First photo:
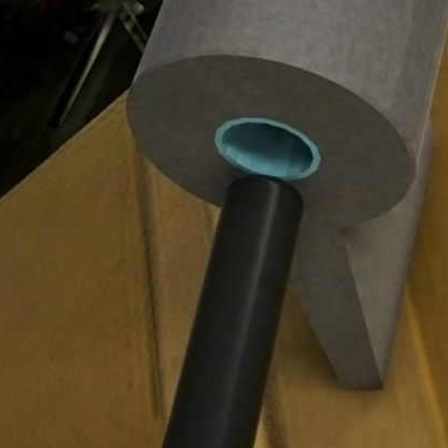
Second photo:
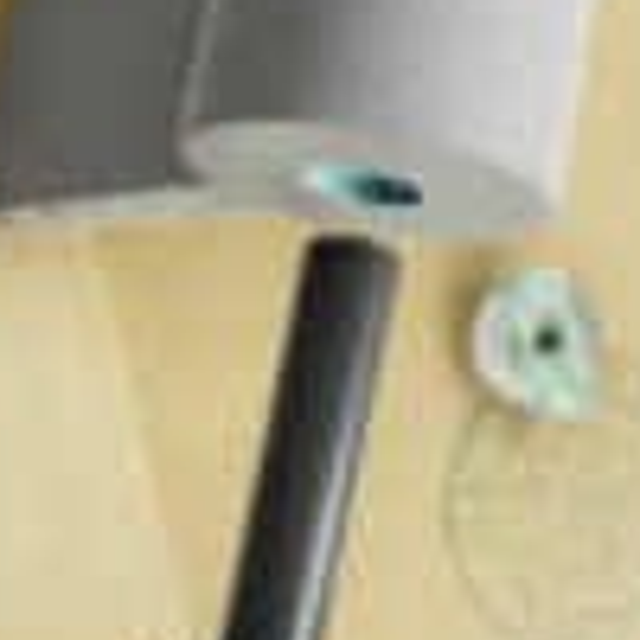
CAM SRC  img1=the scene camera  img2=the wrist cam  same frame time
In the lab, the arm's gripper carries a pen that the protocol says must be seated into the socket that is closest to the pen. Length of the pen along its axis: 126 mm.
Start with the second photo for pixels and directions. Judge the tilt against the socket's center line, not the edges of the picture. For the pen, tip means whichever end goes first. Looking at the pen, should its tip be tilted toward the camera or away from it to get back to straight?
away
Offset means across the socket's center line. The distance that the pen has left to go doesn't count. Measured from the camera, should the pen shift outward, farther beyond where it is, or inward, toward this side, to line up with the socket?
Inward
